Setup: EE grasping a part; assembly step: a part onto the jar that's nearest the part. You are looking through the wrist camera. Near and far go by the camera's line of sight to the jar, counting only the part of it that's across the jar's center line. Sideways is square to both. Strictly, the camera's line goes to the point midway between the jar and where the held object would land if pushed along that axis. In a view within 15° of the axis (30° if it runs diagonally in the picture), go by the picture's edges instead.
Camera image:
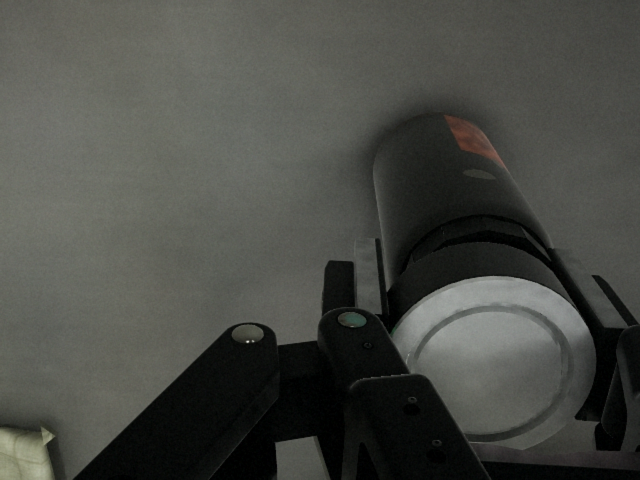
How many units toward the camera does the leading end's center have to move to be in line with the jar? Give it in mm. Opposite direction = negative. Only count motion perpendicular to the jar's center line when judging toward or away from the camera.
-2.1

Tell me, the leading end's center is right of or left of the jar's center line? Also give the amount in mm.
Left, 4.0 mm

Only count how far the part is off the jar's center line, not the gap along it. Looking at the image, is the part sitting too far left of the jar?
Yes

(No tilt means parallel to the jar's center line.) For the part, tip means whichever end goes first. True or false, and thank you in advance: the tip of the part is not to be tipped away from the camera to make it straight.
True

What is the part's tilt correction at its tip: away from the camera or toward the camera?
The tip needs 3.4° toward the camera.
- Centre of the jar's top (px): (480, 298)
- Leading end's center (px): (472, 328)
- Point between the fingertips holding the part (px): (455, 277)
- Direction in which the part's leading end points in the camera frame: [0.03, -0.41, 0.91]
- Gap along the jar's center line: 12.8 mm
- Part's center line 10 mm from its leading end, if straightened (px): (481, 357)
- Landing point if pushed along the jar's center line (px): (461, 296)
